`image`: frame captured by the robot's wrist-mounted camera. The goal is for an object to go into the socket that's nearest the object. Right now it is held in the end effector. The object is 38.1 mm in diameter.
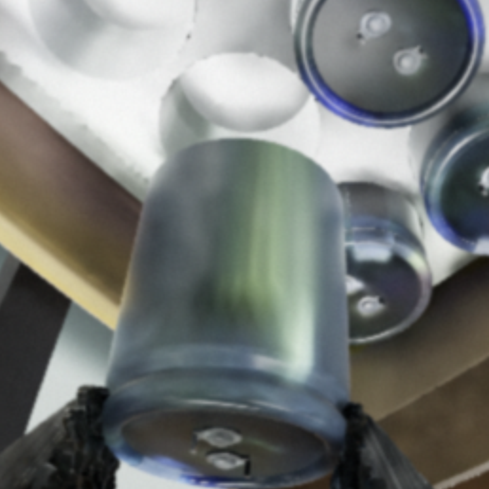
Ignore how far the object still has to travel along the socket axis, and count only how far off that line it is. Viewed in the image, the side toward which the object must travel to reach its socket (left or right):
Left

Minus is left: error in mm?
3.2 mm

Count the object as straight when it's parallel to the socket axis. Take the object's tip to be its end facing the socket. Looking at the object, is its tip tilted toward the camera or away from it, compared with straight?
toward

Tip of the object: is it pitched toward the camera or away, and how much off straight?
Toward, 12°

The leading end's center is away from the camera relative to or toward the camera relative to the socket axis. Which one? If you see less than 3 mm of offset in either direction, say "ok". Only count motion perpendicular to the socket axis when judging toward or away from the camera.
ok

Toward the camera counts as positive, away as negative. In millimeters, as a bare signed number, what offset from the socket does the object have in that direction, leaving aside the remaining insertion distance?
2.0

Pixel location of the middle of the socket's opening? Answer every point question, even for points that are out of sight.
[238, 129]

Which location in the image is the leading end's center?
[243, 207]

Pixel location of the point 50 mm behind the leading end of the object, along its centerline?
[221, 454]

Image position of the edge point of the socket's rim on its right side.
[320, 140]

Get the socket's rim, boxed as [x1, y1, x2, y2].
[158, 53, 320, 197]

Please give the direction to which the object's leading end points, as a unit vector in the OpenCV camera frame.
[0.05, -0.71, 0.71]

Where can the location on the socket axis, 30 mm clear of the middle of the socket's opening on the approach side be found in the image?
[228, 202]

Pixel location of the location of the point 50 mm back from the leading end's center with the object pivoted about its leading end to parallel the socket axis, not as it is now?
[221, 421]

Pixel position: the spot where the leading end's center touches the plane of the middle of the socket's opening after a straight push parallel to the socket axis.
[252, 124]
